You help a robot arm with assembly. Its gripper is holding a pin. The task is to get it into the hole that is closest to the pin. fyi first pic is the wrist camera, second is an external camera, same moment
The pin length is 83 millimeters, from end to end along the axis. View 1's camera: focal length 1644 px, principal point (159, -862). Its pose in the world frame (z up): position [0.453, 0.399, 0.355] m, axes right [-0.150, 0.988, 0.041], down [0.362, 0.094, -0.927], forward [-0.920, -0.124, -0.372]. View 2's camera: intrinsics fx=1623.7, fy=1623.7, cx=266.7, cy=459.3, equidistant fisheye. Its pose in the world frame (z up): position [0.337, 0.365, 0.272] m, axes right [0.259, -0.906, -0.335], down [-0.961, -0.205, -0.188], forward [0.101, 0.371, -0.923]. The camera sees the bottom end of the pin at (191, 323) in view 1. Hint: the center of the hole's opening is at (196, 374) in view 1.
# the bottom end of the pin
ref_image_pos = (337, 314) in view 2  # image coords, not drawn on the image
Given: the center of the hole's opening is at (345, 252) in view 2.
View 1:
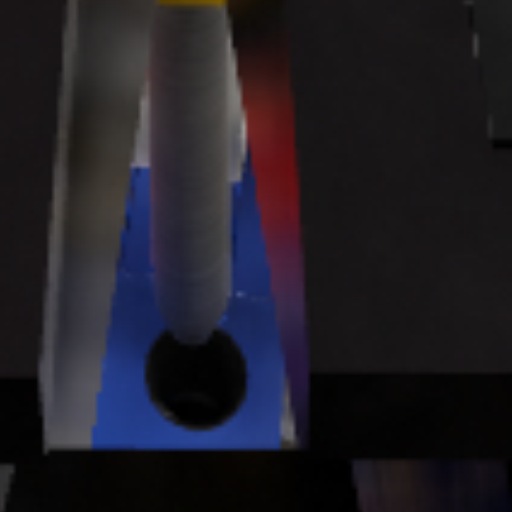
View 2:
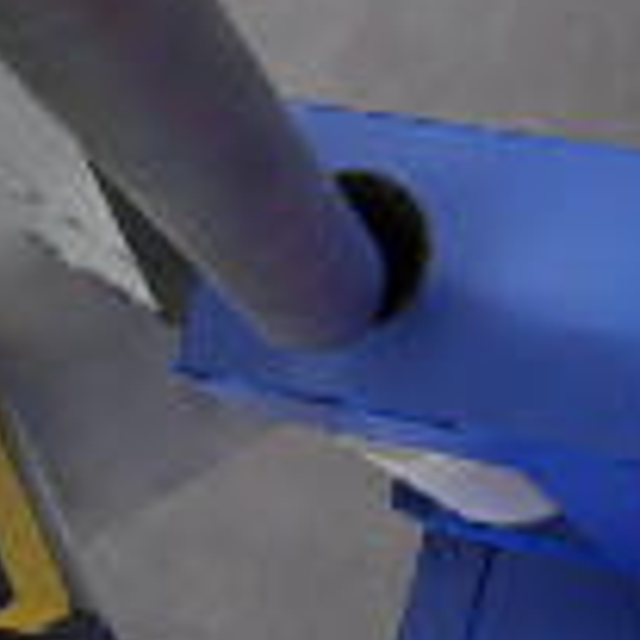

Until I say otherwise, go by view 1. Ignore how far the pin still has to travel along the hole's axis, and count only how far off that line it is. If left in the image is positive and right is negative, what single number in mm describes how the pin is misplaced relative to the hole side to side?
+1 mm

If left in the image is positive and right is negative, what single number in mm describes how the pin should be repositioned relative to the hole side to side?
-1 mm

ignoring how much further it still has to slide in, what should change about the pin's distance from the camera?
make it closer

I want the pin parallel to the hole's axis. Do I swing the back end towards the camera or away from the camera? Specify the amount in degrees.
Away, 2°

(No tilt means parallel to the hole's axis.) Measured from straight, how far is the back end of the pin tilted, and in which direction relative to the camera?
2°, toward the camera

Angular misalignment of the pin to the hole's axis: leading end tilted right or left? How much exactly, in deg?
Right, 3°

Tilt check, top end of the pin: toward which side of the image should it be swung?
Right

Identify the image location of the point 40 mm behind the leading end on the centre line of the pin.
(187, 25)

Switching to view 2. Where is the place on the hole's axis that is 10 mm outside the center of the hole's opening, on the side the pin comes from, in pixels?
(282, 187)

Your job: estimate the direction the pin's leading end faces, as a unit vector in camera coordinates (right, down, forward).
[0.28, 0.22, 0.94]

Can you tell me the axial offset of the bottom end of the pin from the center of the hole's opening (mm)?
1 mm

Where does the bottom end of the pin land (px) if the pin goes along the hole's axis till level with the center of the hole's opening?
(344, 321)

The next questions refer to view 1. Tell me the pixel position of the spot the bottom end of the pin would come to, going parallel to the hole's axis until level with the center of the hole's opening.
(191, 331)
